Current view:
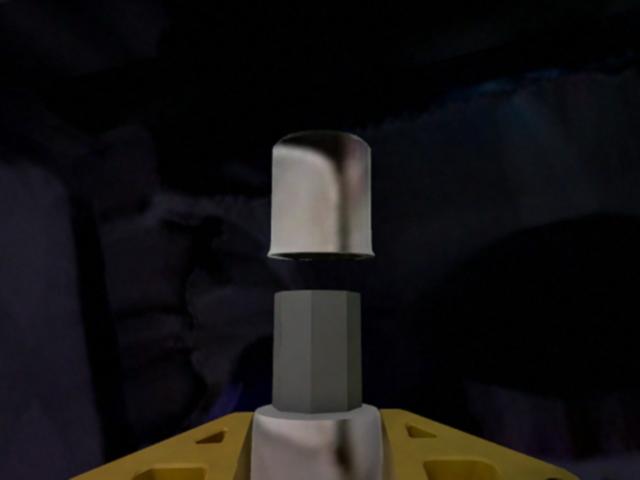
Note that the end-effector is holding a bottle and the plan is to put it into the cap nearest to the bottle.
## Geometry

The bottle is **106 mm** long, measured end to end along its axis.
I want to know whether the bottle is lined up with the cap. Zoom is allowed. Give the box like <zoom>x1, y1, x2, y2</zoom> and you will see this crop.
<zoom>120, 150, 450, 480</zoom>
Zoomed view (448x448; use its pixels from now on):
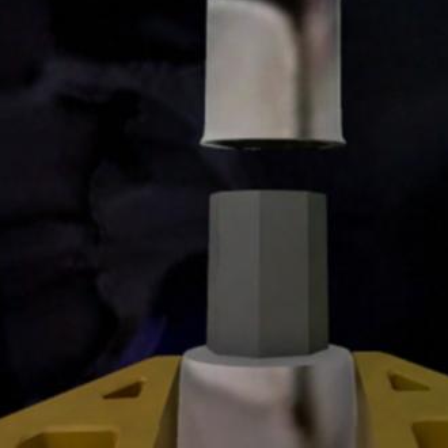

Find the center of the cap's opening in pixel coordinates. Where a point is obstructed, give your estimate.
(273, 144)

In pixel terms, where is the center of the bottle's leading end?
(267, 194)

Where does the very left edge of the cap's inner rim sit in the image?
(214, 144)

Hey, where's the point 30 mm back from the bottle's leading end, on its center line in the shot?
(268, 409)

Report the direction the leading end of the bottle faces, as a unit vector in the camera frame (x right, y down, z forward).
[-0.01, -0.98, 0.20]

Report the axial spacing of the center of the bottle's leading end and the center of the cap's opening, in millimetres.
8.0 mm

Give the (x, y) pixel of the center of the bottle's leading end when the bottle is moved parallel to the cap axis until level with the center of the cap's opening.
(267, 140)

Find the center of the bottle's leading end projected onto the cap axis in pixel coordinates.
(273, 194)

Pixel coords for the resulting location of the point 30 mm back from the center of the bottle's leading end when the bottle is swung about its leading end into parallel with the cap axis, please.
(266, 404)

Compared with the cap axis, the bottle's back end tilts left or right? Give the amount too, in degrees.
right, 0.6°

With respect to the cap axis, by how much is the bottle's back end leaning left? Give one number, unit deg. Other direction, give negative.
-0.6

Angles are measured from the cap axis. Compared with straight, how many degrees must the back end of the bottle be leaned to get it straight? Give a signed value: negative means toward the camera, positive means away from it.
+5.0°

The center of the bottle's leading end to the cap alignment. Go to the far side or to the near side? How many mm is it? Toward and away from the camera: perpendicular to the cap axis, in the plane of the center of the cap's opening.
Can't tell exactly from this view: somewhere between 3.0 mm to the far side and 15.0 mm to the far side. A closer look or another angle would help.
